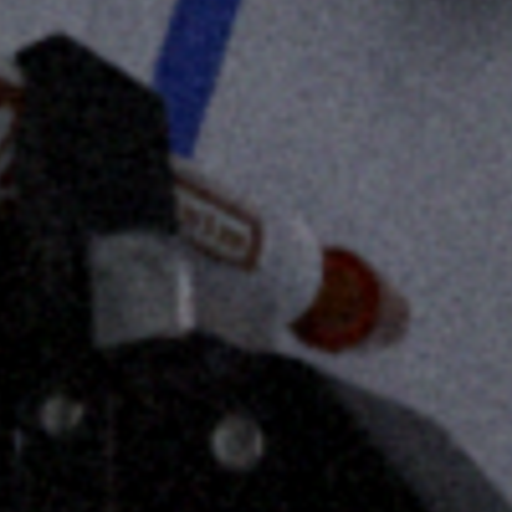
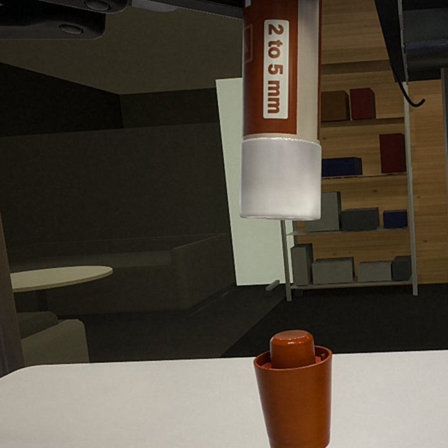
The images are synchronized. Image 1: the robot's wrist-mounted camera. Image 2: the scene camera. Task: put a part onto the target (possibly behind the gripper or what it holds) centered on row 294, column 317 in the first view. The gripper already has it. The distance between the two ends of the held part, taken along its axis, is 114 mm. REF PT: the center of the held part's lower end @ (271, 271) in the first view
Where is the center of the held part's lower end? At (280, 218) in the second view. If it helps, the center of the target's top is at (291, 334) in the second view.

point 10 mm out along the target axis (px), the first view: (294, 286)
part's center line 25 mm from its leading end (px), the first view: (181, 227)
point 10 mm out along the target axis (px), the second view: (287, 293)
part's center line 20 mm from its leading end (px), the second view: (281, 129)
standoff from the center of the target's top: 28.2 mm
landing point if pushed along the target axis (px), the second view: (290, 339)
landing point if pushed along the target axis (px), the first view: (339, 296)

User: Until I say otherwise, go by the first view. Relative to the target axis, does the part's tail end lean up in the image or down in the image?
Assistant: up

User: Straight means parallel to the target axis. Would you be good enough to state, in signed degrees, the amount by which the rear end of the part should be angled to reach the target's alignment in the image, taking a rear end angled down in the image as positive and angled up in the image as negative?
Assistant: +4°

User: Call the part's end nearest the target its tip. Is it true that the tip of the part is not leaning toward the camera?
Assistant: No

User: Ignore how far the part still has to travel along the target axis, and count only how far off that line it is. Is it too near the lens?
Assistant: Yes

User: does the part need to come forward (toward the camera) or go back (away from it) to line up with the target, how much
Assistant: back, 4.1 mm

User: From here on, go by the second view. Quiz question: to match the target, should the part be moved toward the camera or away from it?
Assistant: Away from it

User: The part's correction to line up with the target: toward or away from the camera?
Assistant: Away
